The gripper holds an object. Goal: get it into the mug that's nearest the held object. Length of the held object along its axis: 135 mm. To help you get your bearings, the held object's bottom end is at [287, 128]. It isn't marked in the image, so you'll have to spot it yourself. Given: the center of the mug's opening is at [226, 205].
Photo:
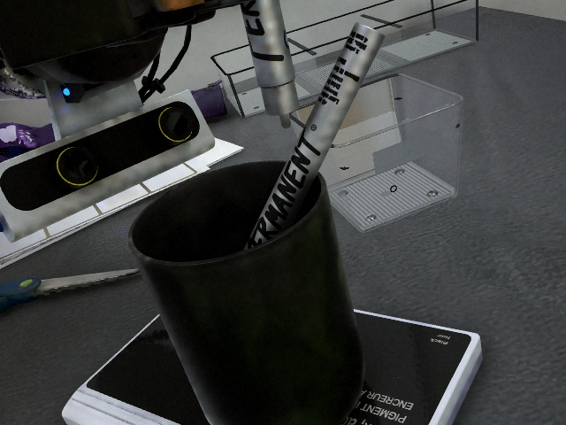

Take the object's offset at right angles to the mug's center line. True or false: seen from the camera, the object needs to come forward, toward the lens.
False

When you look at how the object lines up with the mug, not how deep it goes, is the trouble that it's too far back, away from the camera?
No

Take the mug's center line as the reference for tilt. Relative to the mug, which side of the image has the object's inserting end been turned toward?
Left

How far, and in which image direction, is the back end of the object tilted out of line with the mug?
2° to the right

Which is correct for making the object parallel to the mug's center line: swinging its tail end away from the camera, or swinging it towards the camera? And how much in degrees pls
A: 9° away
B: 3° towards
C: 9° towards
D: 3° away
B

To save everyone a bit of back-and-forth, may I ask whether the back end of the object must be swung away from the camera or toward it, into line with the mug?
Toward
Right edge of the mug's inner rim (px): [319, 178]
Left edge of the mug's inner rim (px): [132, 233]
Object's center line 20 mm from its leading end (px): [275, 76]
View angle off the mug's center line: 65°
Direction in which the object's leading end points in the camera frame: [0.21, 0.89, 0.40]
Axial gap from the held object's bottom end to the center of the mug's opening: 26.7 mm
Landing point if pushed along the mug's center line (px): [303, 190]
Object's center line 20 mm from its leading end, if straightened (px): [273, 77]
